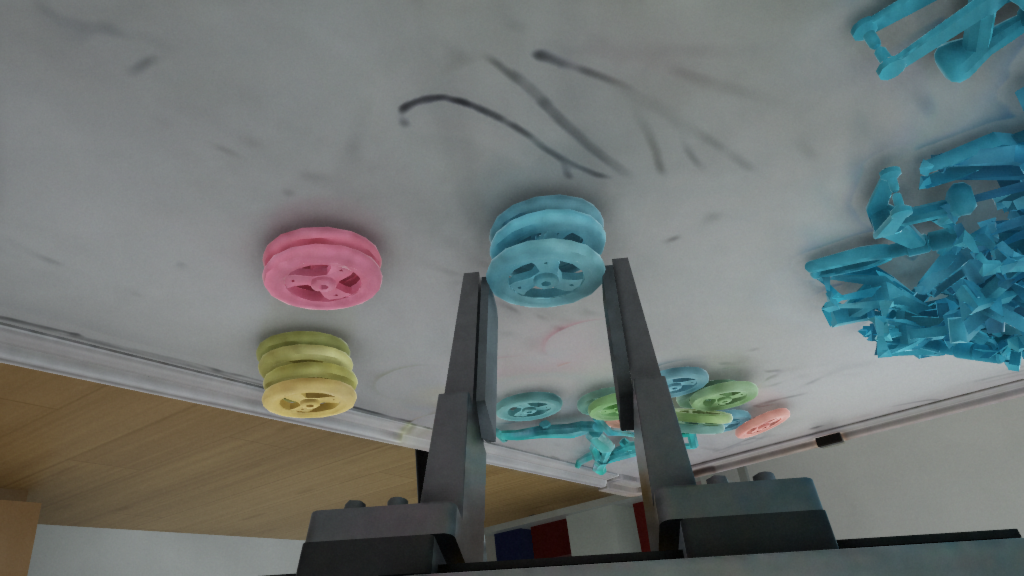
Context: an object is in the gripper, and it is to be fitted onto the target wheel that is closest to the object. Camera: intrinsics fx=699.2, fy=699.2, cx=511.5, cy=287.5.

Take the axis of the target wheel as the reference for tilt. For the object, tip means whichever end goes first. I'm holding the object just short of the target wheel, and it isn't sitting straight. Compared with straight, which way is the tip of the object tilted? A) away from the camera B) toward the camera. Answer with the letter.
A
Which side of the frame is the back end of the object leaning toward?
Left
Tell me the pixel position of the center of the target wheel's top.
[549, 254]
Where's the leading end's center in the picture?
[545, 267]
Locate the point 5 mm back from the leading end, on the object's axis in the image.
[546, 283]
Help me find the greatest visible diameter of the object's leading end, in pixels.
116
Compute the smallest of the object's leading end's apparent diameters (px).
59
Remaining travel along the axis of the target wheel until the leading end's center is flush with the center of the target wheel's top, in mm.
3.1 mm
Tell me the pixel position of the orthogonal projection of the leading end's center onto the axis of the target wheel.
[550, 265]
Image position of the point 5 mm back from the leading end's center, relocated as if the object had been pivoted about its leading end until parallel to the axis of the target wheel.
[547, 283]
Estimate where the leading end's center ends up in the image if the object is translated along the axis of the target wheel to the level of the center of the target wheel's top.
[543, 256]
